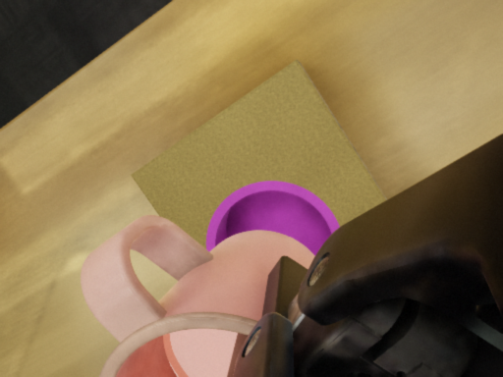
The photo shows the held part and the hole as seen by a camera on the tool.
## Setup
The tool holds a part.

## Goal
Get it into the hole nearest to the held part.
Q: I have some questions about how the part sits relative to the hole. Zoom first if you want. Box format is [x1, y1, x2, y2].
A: [180, 100, 440, 360]
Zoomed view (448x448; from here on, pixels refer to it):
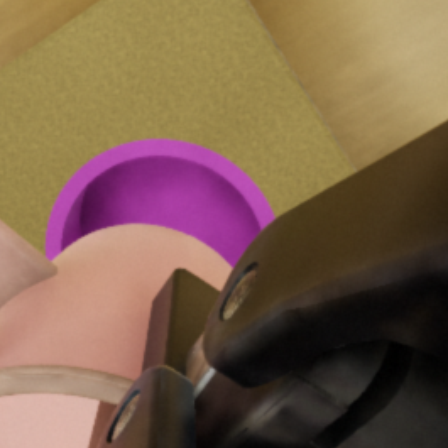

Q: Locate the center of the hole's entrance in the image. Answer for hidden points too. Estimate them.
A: (161, 255)

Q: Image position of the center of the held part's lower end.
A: (145, 322)

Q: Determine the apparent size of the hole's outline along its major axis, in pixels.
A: 205

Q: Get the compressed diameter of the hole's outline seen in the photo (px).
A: 191

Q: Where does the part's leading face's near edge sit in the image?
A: (174, 226)

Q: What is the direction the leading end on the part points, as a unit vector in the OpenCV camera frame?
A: [0.18, -0.31, 0.93]

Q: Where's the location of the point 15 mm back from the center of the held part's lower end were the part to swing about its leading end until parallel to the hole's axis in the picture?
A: (136, 355)

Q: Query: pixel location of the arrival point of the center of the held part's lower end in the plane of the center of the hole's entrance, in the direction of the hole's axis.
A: (169, 238)

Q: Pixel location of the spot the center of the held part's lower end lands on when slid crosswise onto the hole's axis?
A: (134, 344)

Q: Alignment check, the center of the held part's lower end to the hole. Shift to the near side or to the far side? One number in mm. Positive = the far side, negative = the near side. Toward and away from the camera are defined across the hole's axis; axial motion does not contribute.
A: 5.6

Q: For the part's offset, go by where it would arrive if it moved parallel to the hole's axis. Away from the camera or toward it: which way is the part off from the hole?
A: toward

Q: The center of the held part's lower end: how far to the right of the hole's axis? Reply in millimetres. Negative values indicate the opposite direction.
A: 1.0

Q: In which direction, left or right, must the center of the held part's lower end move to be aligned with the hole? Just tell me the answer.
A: left

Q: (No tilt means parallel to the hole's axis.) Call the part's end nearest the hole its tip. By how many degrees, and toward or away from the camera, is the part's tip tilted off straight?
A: 6 degrees, toward the camera.

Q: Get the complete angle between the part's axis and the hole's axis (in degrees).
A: 6
